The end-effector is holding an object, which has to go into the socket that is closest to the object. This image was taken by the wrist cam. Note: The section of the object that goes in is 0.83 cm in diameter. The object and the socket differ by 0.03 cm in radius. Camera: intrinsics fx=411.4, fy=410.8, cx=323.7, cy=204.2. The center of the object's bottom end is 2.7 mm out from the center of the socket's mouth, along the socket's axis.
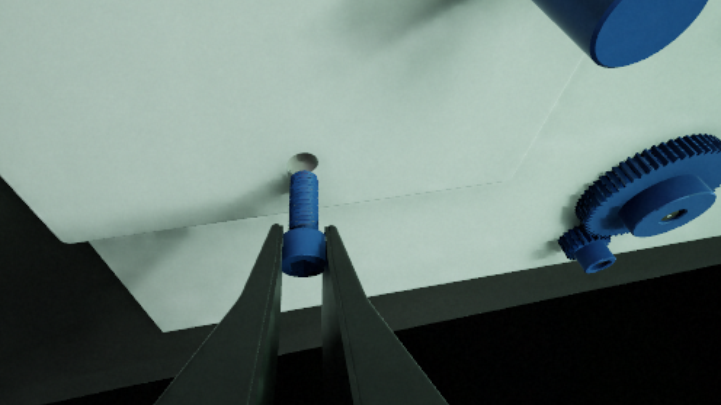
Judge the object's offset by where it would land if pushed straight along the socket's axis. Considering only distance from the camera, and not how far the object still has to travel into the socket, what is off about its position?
It is too far from the camera

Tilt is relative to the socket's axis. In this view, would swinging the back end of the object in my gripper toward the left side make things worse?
Yes

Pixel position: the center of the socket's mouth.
(302, 164)

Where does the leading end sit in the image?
(304, 179)

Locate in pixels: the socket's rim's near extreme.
(300, 153)

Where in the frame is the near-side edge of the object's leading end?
(302, 170)

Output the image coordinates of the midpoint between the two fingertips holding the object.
(305, 242)

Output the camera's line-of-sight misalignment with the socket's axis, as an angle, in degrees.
48

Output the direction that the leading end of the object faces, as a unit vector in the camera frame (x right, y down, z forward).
[-0.03, -0.82, 0.57]

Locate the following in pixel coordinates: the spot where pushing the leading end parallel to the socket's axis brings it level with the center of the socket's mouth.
(302, 172)

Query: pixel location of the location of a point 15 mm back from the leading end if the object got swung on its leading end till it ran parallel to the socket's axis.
(313, 221)
